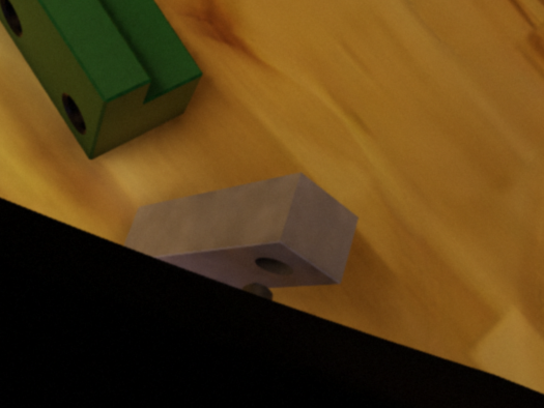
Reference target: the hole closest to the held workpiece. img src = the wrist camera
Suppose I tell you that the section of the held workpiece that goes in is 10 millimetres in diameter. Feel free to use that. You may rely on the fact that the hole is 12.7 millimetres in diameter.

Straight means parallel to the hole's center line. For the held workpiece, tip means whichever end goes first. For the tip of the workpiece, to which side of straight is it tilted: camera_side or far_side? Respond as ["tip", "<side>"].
["tip", "far_side"]
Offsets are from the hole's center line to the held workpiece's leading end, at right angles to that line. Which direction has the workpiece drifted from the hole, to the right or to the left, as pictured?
It has drifted to the left.
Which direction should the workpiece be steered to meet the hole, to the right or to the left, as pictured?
It should be steered to the right.
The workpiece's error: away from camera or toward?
Toward the camera.
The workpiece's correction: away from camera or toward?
Away from the camera.
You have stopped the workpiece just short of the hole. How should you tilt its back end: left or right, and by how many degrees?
Left, 3°
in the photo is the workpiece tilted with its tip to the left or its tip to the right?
left
